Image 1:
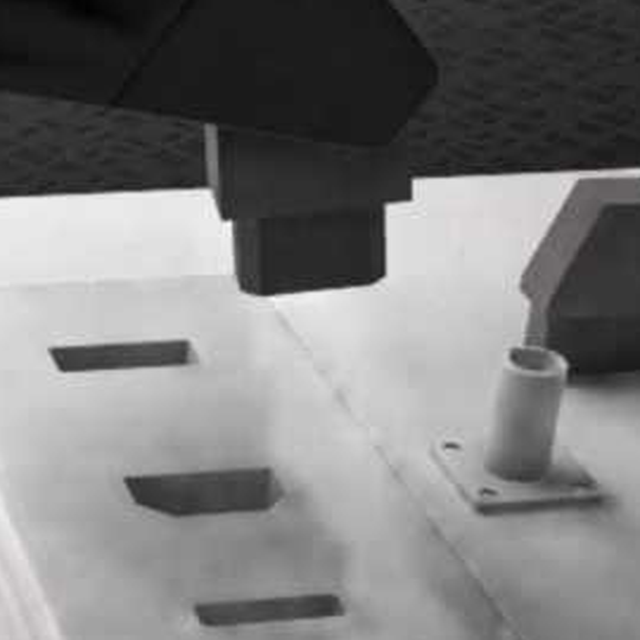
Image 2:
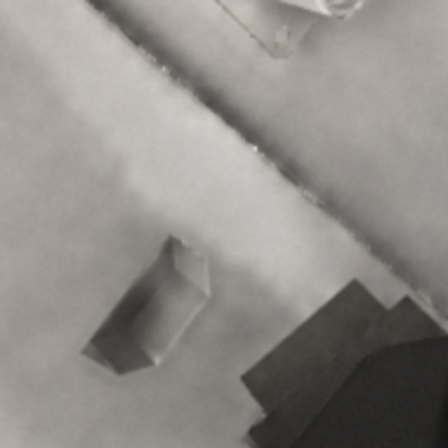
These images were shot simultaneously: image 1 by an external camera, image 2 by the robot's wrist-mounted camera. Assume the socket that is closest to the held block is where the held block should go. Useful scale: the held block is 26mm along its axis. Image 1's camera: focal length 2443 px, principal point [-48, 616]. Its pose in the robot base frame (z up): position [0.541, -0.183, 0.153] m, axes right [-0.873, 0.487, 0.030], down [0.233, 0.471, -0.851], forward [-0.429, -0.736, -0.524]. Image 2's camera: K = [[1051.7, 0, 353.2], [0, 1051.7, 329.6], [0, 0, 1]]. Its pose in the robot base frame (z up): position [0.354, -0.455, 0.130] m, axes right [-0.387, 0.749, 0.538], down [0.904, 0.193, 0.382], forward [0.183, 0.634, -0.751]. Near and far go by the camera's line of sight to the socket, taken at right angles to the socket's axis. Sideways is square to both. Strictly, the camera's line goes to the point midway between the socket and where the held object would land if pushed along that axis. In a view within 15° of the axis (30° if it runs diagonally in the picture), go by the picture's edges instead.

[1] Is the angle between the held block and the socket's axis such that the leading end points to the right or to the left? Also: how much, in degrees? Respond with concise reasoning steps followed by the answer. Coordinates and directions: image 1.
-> Leading end at [310, 277]
10 mm back along its center line: [308, 193]
If it were straight, that would be at [320, 193]
The difference has a component of 12.3 px to the left
At about 9.11 px/mm, that's 12.3 / 9.11 = 1.4 mm
Its tail end leans asin(1.4 / 10) = 8° that way, so its leading end points to the right
Answer: right, 8°
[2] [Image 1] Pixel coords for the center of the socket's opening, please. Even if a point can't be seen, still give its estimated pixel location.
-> [208, 491]
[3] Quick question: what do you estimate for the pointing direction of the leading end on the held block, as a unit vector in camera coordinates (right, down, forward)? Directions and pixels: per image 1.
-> [0.10, 0.85, 0.51]
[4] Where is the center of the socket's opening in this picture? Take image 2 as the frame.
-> [154, 312]
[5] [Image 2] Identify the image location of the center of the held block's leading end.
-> [316, 349]
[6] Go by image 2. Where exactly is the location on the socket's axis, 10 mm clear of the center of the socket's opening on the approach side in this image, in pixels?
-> [187, 342]
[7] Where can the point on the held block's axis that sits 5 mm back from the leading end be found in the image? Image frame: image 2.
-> [335, 372]
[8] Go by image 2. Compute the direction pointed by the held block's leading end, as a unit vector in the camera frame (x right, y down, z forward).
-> [-0.43, -0.47, 0.77]
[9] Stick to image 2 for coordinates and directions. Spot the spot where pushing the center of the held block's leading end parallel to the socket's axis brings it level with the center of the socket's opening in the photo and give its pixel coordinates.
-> [206, 264]
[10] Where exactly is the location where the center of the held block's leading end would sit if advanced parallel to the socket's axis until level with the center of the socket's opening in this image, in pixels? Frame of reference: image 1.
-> [285, 494]
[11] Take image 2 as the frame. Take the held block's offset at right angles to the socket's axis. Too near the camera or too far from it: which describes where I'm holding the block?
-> Too far from it.
